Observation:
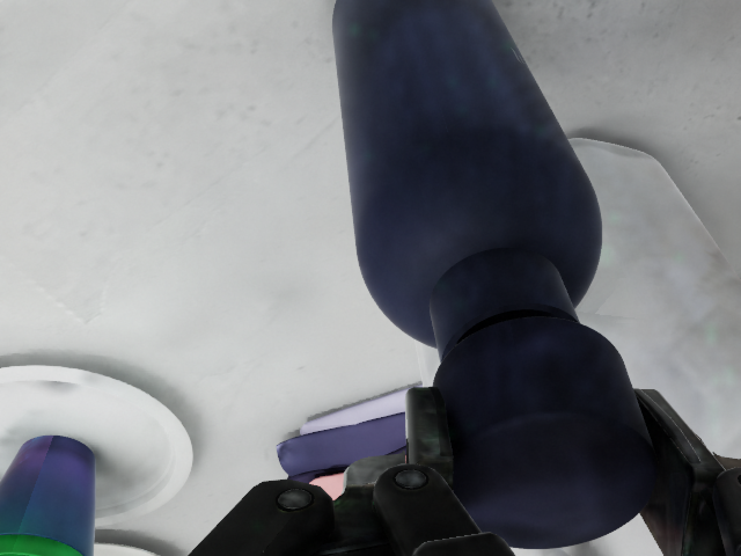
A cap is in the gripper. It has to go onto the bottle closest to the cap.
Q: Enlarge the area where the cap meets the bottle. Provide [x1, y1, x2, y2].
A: [320, 160, 710, 550]
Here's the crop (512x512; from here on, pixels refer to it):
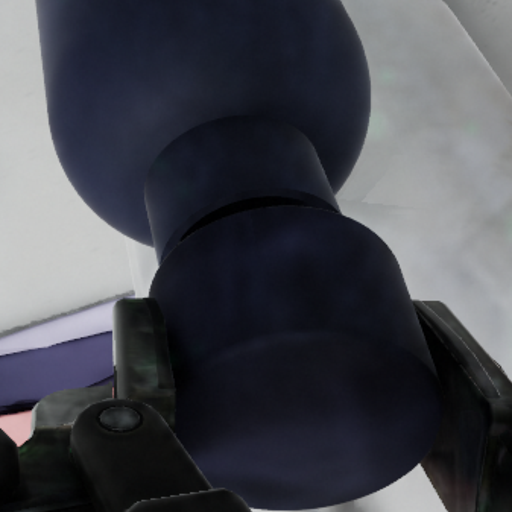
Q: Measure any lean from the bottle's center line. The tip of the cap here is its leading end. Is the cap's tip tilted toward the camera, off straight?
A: No.
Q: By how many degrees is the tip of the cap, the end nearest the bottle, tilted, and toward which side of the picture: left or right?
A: 5° to the right
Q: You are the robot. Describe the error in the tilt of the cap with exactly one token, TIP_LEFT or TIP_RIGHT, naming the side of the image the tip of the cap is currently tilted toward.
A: TIP_RIGHT
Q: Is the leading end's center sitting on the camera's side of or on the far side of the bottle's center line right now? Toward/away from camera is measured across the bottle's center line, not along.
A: camera's side
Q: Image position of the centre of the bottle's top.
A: [254, 258]
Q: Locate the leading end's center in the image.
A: [272, 297]
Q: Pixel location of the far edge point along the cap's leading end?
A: [296, 375]
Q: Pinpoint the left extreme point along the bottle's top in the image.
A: [162, 285]
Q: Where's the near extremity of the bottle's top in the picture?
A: [233, 193]
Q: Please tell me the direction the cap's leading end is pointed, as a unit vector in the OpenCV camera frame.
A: [0.02, -0.62, 0.79]
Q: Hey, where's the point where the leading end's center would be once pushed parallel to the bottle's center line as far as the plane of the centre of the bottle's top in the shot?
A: [247, 218]
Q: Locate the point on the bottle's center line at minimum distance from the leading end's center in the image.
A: [278, 337]
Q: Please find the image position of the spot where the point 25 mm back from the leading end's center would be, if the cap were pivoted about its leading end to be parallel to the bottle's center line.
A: [312, 423]
